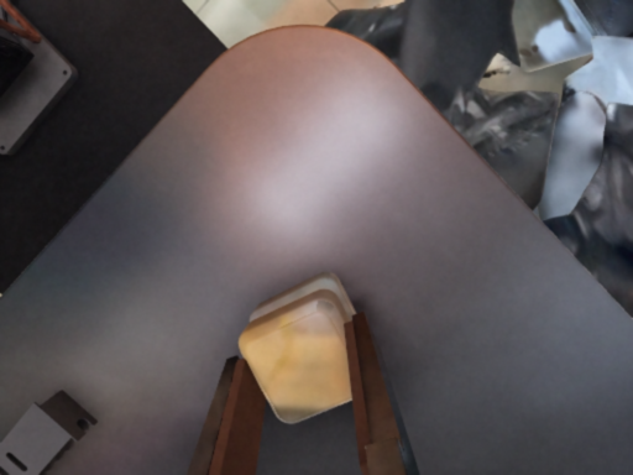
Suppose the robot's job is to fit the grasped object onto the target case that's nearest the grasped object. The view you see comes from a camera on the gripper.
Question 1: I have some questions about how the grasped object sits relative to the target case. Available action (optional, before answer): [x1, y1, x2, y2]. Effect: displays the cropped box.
[160, 210, 400, 450]
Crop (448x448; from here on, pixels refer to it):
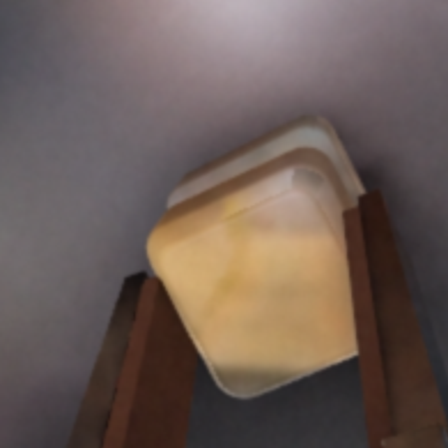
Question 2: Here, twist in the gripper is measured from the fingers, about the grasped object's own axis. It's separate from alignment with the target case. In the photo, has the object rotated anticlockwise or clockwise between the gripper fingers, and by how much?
It has rotated 5° anticlockwise between the fingers.
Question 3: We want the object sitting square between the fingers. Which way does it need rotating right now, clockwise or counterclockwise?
It needs rotating clockwise, by 5°.
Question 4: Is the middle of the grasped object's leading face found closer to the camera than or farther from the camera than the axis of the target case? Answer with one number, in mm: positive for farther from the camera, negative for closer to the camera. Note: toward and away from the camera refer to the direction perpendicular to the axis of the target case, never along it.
2
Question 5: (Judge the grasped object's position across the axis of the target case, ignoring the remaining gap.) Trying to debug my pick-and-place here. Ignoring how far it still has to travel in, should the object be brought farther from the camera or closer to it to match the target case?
Closer
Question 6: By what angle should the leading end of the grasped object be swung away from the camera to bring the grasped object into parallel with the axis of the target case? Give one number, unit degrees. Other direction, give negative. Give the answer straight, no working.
2
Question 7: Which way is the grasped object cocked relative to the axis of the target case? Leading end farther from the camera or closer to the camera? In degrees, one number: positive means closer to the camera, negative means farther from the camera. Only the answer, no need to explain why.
2
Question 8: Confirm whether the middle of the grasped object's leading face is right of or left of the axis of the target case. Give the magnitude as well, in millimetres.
0 mm
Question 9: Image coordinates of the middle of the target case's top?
(278, 247)
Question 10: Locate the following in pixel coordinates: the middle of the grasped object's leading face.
(278, 258)
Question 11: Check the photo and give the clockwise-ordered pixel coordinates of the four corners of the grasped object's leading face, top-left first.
(151, 214), (319, 134), (406, 303), (239, 374)
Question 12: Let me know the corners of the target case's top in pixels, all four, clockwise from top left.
(164, 208), (314, 135), (392, 286), (243, 353)
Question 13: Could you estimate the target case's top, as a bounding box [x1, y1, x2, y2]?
[164, 135, 392, 353]
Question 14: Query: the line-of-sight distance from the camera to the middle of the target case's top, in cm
13.7 cm
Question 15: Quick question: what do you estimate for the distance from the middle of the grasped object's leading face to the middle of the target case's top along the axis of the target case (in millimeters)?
1 mm
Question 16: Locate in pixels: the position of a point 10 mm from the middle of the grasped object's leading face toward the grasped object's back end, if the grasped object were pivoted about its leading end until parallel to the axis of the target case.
(272, 283)
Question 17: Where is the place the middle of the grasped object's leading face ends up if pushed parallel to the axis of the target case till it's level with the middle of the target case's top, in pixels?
(278, 256)
